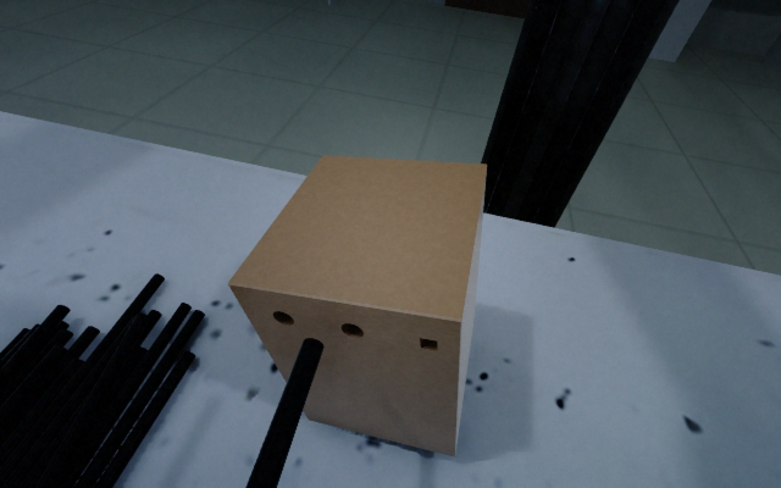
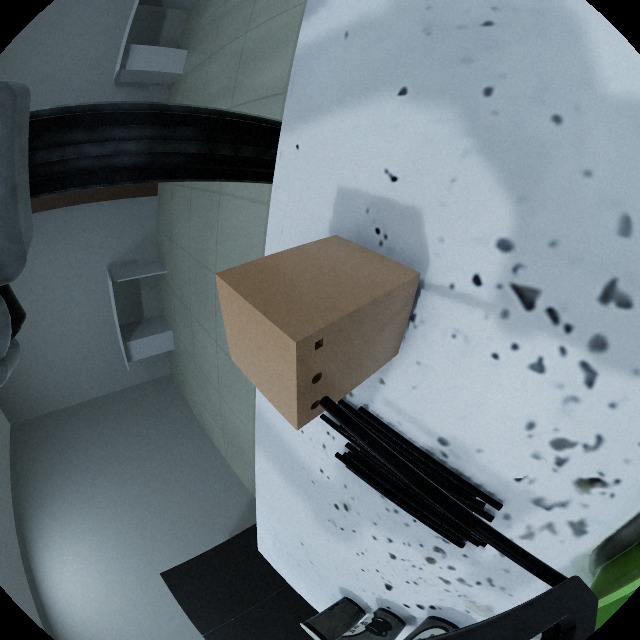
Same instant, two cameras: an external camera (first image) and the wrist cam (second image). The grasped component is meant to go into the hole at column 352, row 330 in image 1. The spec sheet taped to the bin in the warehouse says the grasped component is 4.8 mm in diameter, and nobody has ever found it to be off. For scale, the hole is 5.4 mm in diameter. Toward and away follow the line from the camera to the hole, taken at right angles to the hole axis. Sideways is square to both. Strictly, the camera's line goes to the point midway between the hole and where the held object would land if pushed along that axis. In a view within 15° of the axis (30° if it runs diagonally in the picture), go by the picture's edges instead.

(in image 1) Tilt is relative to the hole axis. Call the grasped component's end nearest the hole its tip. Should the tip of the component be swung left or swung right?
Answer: It should be swung right.

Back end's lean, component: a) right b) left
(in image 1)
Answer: a

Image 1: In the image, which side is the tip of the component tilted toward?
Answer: Left

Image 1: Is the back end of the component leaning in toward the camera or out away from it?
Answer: toward

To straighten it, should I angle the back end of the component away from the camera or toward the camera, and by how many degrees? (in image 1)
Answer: Away from the camera, 7.0 degrees

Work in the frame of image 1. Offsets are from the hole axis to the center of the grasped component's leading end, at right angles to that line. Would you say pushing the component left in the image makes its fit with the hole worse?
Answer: Yes

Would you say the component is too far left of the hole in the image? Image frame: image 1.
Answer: Yes
